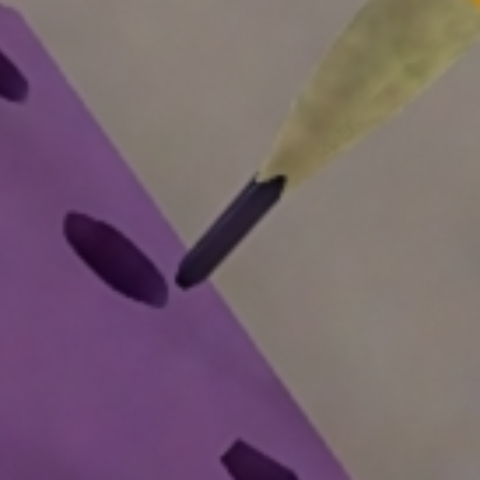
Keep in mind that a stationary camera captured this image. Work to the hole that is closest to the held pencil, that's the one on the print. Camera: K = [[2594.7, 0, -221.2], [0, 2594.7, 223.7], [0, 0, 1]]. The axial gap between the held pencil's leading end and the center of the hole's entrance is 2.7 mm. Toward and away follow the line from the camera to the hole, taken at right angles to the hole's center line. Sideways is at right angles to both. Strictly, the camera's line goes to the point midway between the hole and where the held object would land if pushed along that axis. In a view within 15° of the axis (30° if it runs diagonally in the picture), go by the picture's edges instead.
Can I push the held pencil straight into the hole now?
Not yet. Move the held pencil 4.2 mm to the left and 3.1 mm away from the viewer. Then guide it straight in.
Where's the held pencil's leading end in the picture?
[180, 285]
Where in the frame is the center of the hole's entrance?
[116, 259]
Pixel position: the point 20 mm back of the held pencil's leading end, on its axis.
[384, 55]
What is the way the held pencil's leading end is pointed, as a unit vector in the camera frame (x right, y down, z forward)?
[-0.56, 0.71, 0.43]
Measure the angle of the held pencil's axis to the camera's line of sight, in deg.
69°
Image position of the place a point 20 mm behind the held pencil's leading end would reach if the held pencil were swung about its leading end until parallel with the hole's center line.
[384, 54]
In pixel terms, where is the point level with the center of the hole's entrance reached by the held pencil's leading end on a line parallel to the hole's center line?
[154, 314]
